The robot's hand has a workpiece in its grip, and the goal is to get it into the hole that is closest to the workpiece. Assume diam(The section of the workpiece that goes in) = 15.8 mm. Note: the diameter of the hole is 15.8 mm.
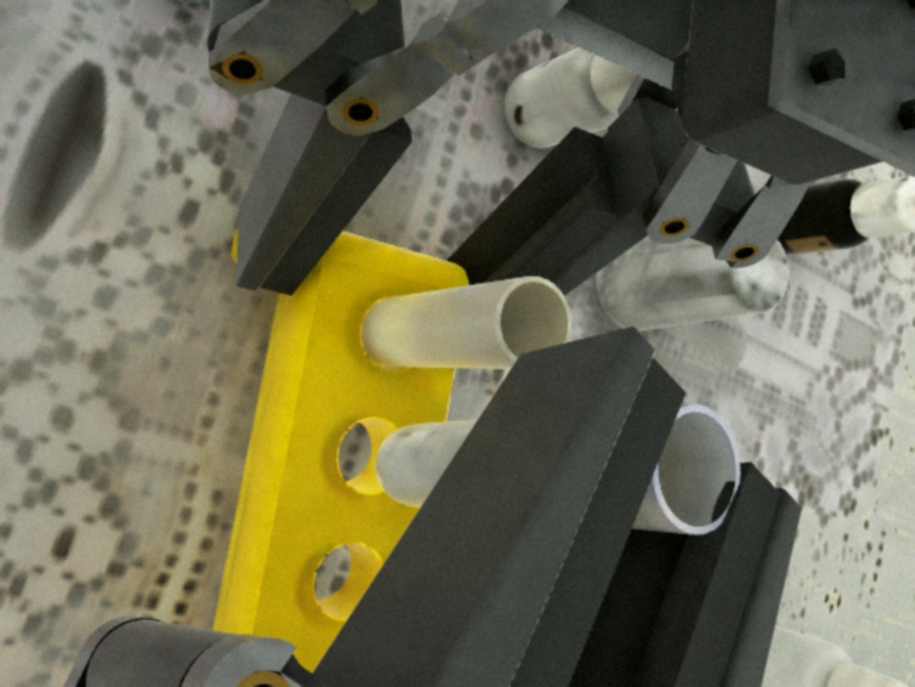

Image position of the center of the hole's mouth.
(372, 455)
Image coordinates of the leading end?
(401, 465)
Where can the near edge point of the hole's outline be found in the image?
(339, 448)
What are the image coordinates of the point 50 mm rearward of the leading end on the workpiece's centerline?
(567, 467)
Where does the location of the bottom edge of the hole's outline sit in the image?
(364, 492)
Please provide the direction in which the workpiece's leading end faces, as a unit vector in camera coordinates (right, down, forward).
[-0.56, 0.10, 0.82]
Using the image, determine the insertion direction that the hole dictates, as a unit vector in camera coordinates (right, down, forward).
[-0.51, 0.01, 0.86]
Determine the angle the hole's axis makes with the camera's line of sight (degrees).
26 deg
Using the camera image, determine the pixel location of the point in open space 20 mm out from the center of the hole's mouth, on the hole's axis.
(415, 465)
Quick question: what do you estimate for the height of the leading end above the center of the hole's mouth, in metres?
0.020 m
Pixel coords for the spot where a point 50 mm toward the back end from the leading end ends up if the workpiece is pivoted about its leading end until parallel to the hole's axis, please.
(550, 499)
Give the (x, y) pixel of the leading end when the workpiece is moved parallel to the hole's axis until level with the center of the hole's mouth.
(358, 455)
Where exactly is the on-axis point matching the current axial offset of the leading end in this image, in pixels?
(416, 465)
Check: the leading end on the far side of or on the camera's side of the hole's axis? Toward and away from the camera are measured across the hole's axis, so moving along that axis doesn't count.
Camera's side
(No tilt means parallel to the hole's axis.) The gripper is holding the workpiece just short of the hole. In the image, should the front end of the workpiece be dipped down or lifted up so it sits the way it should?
up
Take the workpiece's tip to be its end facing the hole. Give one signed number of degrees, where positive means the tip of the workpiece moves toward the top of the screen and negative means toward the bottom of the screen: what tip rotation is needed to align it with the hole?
6
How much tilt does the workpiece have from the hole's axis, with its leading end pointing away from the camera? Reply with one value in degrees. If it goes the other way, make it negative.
-3
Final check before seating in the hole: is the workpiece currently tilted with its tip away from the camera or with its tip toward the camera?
It is tilted with its tip 3° toward the camera.
